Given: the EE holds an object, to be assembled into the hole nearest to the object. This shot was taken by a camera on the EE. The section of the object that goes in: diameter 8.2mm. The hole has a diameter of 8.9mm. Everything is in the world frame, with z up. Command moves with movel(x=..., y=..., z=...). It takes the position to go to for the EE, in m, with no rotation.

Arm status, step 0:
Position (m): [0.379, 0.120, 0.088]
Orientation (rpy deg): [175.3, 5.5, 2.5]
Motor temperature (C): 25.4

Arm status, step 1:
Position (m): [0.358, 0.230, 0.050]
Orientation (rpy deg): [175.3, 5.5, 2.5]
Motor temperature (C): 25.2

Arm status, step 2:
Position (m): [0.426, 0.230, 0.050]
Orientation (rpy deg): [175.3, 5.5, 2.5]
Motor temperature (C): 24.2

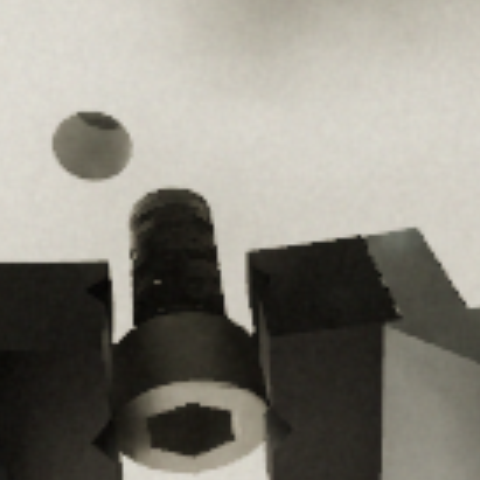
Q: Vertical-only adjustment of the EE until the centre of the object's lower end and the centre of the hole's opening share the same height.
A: movel(x=0.426, y=0.230, z=0.034)
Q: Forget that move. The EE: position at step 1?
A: [0.358, 0.230, 0.050]
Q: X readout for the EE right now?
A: 0.426
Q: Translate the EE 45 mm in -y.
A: movel(x=0.426, y=0.185, z=0.050)
